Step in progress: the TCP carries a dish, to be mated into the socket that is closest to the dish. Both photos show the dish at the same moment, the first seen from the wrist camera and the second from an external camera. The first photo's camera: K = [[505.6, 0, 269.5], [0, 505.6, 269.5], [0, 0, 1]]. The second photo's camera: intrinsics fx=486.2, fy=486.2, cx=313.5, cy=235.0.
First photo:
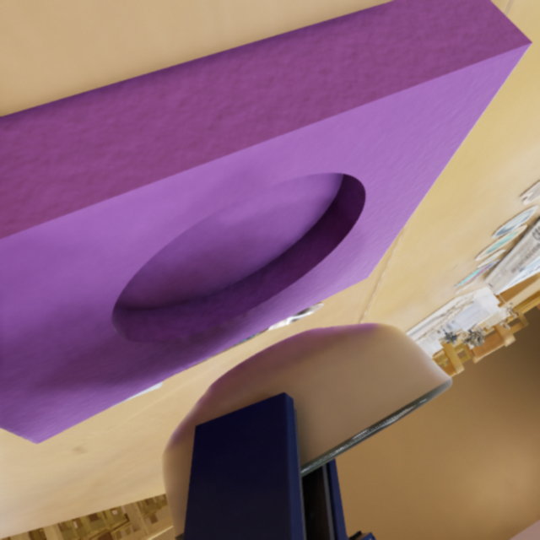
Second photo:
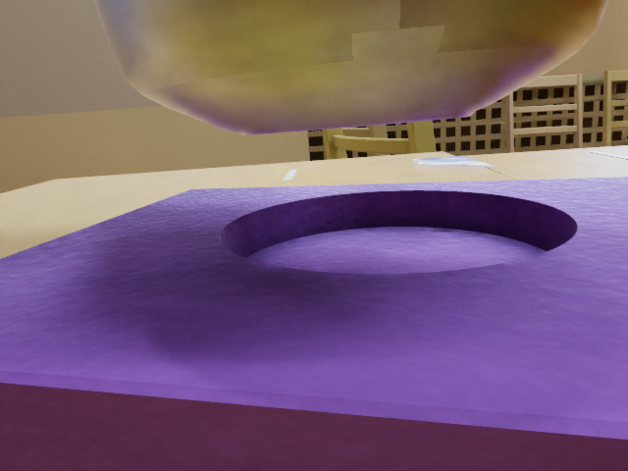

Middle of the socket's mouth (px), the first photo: (247, 267)
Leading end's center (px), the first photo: (267, 363)
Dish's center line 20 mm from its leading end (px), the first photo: (296, 419)
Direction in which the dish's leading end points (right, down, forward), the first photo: [-0.47, -0.82, 0.33]
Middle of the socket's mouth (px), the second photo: (387, 219)
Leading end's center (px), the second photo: (353, 125)
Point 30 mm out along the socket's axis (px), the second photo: (384, 98)
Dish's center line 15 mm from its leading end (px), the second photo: (348, 47)
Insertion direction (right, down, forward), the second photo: [0.07, 0.97, 0.25]
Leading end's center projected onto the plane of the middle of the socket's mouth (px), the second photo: (359, 243)
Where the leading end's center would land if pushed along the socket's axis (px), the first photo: (231, 301)
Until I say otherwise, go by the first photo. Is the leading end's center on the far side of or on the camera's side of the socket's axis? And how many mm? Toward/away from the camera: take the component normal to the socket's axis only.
20.8 mm to the far side
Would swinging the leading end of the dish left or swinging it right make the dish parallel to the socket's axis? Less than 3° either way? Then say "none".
none
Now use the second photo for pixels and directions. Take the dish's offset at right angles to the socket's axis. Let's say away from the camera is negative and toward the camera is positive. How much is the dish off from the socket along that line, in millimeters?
+21.9 mm
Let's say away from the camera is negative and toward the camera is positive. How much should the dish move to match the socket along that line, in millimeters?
-21.9 mm
